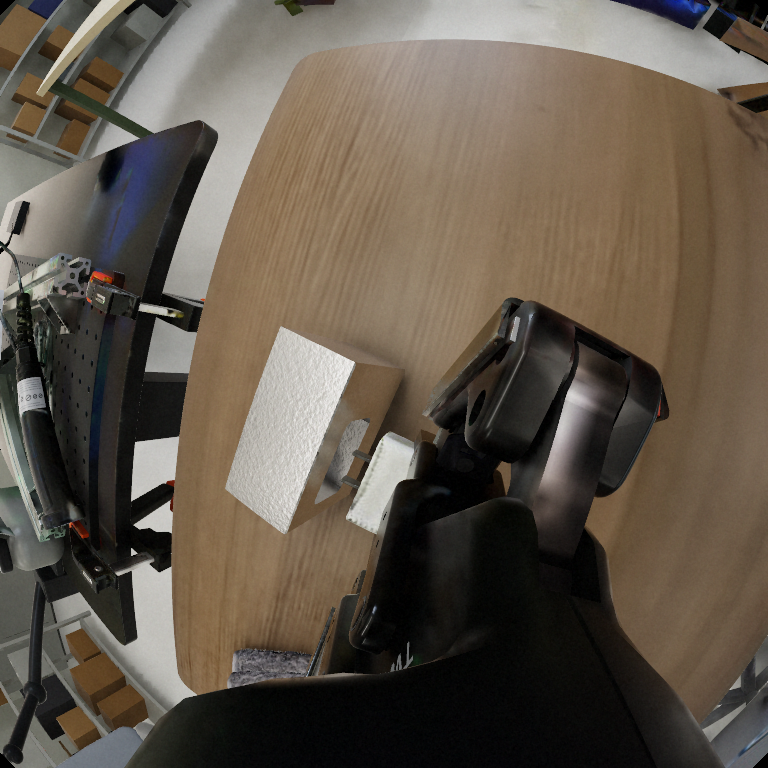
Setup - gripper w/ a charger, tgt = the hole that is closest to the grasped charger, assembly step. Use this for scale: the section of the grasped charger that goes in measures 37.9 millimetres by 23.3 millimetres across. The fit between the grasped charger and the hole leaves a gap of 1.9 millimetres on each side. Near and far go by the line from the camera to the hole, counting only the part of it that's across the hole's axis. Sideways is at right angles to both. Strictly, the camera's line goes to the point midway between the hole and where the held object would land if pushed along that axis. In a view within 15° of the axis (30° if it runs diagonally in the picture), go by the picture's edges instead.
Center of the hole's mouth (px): (343, 460)
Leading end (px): (348, 465)
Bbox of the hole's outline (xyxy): [312, 416, 372, 506]
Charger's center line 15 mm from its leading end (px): (381, 480)
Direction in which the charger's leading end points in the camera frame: [-0.90, -0.40, 0.16]
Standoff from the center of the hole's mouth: 6 mm
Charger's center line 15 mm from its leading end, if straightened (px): (379, 482)

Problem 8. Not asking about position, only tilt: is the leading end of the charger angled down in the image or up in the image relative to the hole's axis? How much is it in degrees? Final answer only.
4.3° down

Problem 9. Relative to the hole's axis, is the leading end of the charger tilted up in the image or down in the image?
Down

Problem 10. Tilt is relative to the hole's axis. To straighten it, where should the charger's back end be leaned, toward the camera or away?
It should be leaned toward the camera.

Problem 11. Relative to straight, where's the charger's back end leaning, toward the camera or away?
It's leaning away from the camera.

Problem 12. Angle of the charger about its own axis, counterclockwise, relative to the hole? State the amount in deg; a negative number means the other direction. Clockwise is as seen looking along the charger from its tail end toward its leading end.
-1.9

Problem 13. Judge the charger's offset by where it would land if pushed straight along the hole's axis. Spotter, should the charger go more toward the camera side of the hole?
No

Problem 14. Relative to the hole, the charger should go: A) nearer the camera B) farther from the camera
B
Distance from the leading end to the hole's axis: 10 mm
